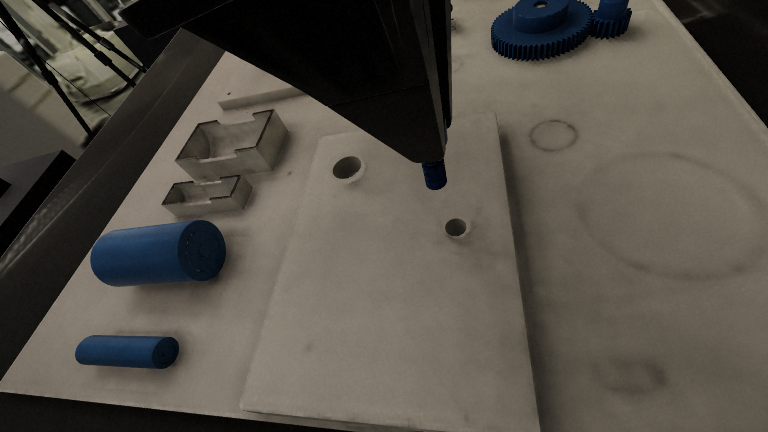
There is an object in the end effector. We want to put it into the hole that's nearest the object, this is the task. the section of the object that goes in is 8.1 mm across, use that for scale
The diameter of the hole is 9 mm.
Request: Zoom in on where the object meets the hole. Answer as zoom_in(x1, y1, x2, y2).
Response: zoom_in(390, 140, 500, 250)
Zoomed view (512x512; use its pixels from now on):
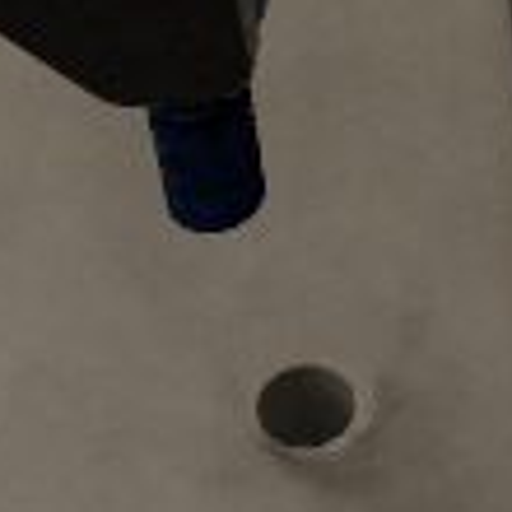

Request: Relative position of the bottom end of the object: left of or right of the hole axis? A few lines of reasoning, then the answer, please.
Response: Bottom at (216, 198), hole at (306, 405)
Gap along the axis ≈ 25.6 mm
Pushed straight in, it lands at (255, 371)
Its miss has a component of 43.1 px left
Scale that way ≈ 10.74 px/mm
Offset = 43.1 / 10.74 = 4.0 mm
So: Left

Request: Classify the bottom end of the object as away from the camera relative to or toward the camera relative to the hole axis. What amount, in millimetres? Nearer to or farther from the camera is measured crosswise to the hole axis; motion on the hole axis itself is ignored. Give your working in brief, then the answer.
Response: Bottom at (216, 198), hole at (306, 405)
Gap along the axis ≈ 25.6 mm
Pushed straight in, it lands at (255, 371)
Its miss has a component of 43.1 px away from the camera
Scale that way ≈ 8.74 px/mm
Offset = 43.1 / 8.74 = 4.9 mm
So: Away, 4.9 mm

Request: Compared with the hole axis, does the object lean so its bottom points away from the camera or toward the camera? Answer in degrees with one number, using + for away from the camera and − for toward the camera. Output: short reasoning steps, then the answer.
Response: Bottom at (216, 198)
10 mm back along its center line: (200, 110)
If it were straight, that would be at (197, 116)
The difference has a component of 4.9 px away from the camera
At about 9.18 px/mm, that's 4.9 / 9.18 = 0.5 mm
Its tail end leans asin(0.5 / 10) = 3° that way, so its bottom points toward the camera
So: -3
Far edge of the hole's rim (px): (297, 366)
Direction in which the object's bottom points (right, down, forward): [0.25, 0.62, 0.75]
